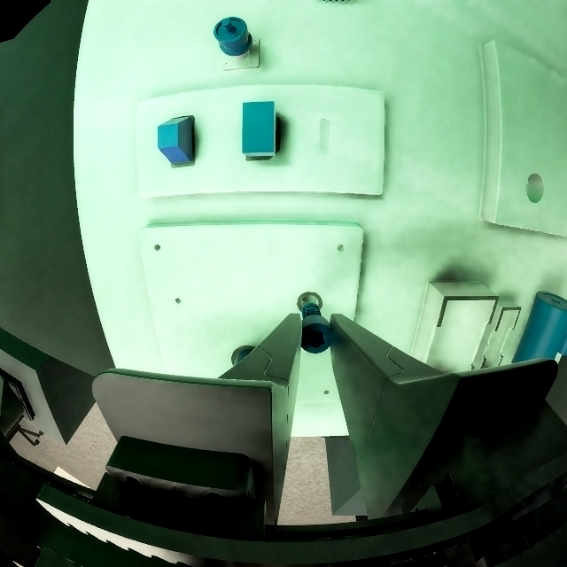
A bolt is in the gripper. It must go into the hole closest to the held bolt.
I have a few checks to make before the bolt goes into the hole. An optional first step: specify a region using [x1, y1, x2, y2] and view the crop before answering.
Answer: [250, 260, 350, 360]
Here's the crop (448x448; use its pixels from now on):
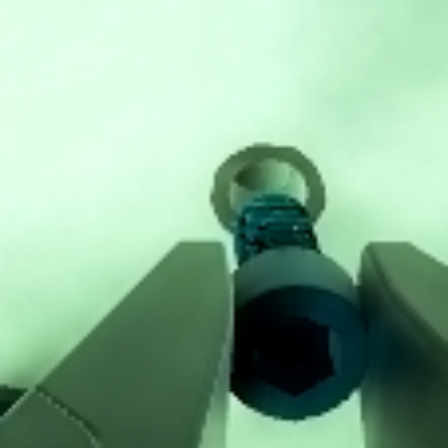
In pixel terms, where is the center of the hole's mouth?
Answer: [268, 195]
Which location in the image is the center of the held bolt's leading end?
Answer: [272, 229]
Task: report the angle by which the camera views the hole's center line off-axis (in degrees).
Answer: 26°
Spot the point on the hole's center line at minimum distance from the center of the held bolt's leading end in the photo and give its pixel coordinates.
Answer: [274, 247]
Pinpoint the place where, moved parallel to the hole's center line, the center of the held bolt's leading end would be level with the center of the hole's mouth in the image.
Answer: [265, 178]
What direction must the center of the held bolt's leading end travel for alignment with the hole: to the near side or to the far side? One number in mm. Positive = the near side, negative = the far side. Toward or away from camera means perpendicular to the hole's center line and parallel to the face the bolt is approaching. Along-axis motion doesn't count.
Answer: -2.2
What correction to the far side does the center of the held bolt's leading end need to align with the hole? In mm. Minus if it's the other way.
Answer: +2.2
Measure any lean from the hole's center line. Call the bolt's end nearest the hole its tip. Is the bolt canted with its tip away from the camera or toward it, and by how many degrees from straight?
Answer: Tip away from the camera, 5°
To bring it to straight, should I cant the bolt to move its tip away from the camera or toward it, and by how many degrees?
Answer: Tip toward the camera, 5°
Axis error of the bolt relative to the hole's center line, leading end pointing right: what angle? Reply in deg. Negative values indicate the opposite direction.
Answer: -1
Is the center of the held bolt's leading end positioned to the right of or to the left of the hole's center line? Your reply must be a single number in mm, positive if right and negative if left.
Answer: 0.0
